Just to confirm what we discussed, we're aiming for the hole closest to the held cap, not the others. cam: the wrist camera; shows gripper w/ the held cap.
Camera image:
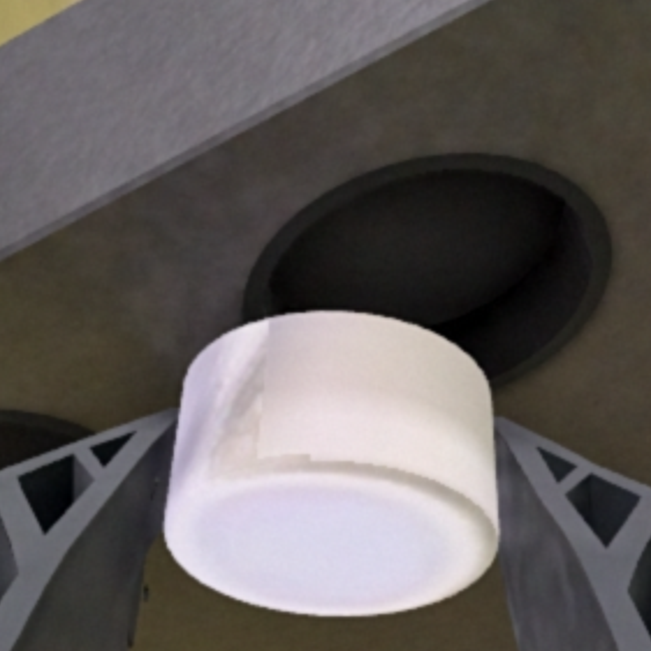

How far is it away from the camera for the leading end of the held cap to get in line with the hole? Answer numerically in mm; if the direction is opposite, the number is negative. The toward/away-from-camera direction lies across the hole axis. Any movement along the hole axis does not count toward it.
-4

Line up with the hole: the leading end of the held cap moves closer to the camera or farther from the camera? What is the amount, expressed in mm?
closer, 4 mm

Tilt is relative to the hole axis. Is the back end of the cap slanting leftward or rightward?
It slants leftward.

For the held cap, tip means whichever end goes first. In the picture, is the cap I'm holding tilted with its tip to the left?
No

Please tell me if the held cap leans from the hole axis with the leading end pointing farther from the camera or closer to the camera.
closer

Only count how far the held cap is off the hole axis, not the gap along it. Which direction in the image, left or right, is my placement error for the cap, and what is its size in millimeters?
Left, 10 mm

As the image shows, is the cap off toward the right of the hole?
No

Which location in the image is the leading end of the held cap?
(337, 394)

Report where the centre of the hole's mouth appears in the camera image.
(430, 293)

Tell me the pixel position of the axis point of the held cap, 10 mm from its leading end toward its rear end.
(332, 501)

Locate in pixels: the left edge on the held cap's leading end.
(188, 401)

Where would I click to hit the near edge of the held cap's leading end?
(309, 305)

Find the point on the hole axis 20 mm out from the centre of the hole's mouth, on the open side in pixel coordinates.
(484, 488)

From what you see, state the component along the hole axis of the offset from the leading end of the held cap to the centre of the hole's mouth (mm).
5 mm

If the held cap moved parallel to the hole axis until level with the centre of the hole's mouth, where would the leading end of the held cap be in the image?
(328, 348)
